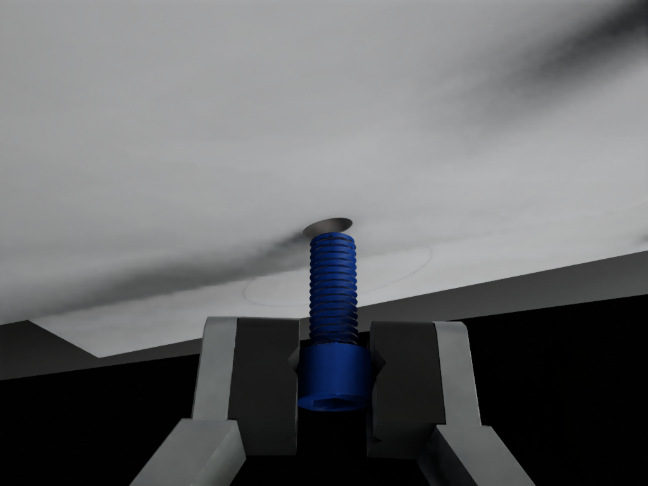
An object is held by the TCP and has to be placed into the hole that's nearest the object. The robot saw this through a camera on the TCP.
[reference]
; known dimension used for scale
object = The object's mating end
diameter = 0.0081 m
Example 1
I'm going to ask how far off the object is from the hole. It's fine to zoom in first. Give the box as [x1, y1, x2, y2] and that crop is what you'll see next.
[220, 210, 480, 470]
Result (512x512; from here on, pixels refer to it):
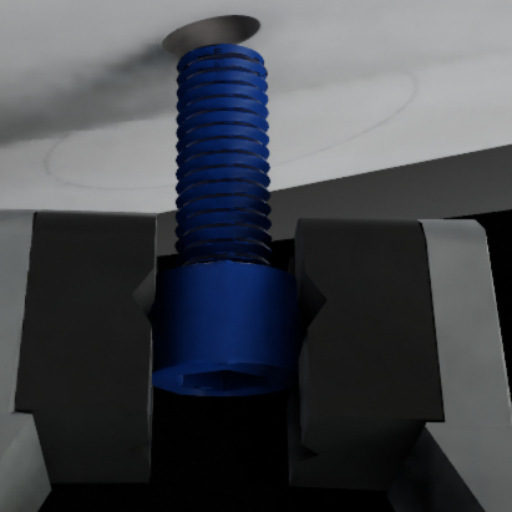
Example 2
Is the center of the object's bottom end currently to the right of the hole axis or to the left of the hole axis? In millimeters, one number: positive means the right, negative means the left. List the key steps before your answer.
Leading end at [222, 64], hole at [211, 36]
Gap along the axis ≈ 2.9 mm
Pushed straight in, it lands at [215, 35]
Its miss has a component of 4.4 px to the right
Scale that way ≈ 10.95 px/mm
Offset = 4.4 / 10.95 = 0.4 mm
So: +0.4
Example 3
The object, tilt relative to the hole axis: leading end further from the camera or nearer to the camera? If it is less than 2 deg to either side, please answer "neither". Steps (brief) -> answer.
If it were straight, the object would be seen about 72° from end-on
It's seen about 63° from end-on
Its rear end leans 72 - 63 = 9° nearer to the camera, so its leading end points further from the camera
So: Further
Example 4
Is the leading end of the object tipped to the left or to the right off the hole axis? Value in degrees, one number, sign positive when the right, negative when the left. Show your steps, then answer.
Leading end at [222, 64]
20 mm back along its center line: [223, 280]
If it were straight, that would be at [271, 282]
The difference has a component of 46.0 px to the left
At about 11.9 px/mm, that's 46.0 / 11.9 = 3.9 mm
Its rear end leans asin(3.9 / 20) = 11° that way, so its leading end points to the right
So: +11
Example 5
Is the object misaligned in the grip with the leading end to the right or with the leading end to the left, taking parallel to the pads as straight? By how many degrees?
1 deg left
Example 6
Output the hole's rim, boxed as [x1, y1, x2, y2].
[162, 17, 259, 55]
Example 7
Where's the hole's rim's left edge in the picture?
[163, 47]
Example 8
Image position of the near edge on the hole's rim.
[207, 19]
